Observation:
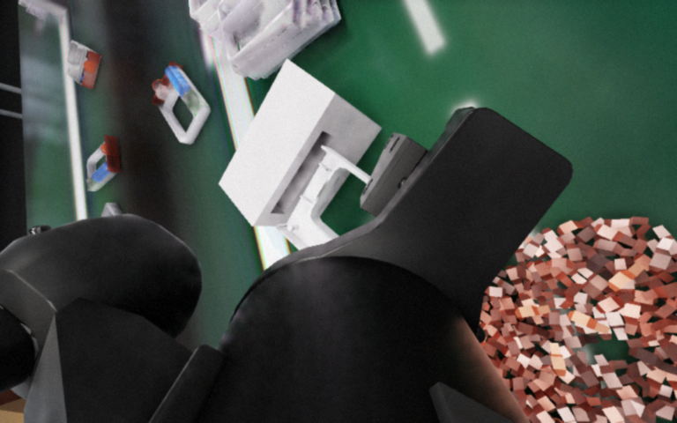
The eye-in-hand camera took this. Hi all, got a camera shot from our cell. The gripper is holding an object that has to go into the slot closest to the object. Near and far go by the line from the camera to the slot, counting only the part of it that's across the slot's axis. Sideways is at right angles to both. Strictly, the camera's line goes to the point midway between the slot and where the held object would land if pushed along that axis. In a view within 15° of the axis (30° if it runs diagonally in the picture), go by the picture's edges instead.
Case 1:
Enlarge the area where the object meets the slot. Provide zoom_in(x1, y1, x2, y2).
zoom_in(210, 70, 410, 270)
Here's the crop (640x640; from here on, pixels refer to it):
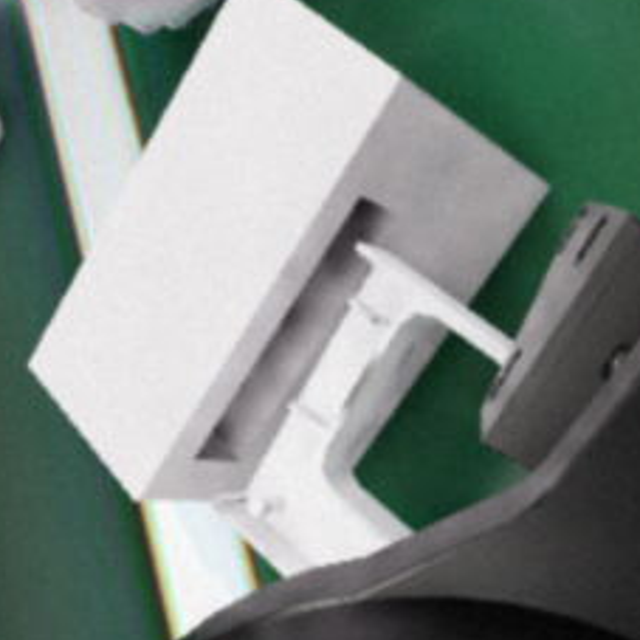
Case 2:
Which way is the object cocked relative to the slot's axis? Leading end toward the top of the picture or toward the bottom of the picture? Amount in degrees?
Down, 5°
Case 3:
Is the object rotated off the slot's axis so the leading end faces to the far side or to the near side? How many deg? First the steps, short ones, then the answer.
If it were straight, the object would be seen about 56° from end-on
It's seen about 60° from end-on
Its tail end leans 60 - 56 = 4° to the far side, so its leading end points to the near side
Answer: Near side, 4°
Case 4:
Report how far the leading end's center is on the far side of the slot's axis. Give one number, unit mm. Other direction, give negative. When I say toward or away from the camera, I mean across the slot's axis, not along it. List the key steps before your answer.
Leading end at (296, 381), slot at (295, 339)
Gap along the axis ≈ 12.4 mm
Pushed straight in, it lands at (262, 347)
Its miss has a component of 18.6 px to the near side
Scale that way ≈ 2.79 px/mm
Offset = 18.6 / 2.79 = 6.7 mm
Answer: -6.7
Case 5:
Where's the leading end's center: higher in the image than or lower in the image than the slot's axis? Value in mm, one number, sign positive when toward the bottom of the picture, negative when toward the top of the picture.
6.2
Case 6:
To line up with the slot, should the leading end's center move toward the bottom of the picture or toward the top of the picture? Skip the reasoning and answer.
Up
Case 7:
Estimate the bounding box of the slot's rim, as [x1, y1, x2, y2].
[193, 195, 401, 462]
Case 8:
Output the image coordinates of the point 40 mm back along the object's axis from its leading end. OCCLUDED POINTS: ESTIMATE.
(437, 499)
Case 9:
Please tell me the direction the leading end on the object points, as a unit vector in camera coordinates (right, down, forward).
[-0.72, -0.59, 0.37]
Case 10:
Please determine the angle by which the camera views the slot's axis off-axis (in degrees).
54°
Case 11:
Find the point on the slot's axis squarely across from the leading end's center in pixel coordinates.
(330, 373)
